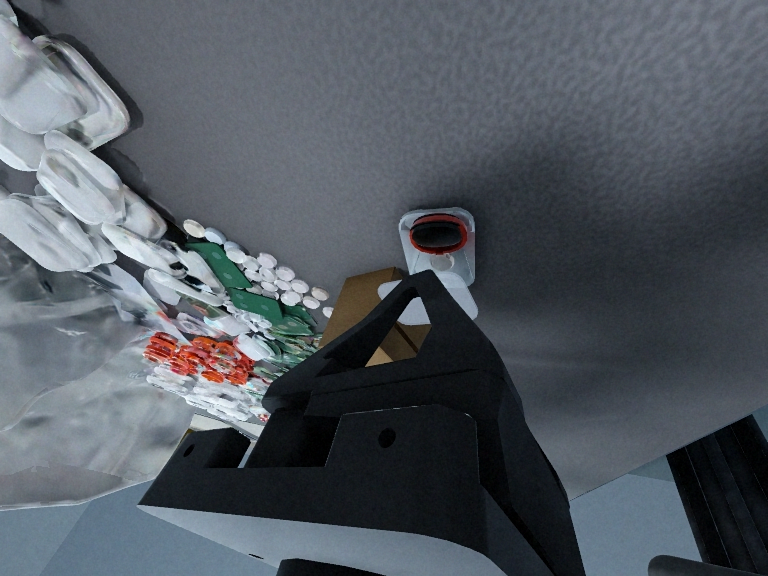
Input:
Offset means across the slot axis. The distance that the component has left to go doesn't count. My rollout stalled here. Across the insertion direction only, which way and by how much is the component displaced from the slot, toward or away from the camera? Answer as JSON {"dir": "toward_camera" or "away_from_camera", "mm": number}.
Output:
{"dir": "toward_camera", "mm": 20.5}
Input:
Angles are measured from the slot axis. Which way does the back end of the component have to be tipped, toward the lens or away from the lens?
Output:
Away from the lens
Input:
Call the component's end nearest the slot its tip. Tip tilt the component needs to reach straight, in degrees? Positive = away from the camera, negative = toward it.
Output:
-6°
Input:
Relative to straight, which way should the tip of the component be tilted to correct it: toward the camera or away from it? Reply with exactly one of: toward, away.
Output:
toward
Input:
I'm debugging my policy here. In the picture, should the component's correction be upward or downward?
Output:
Downward
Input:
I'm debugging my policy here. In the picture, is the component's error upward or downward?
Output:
Upward
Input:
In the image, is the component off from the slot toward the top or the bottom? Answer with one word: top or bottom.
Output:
top
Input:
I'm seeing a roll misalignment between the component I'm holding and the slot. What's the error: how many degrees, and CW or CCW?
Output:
7° CW
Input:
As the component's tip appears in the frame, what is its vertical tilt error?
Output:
Tip tilted up
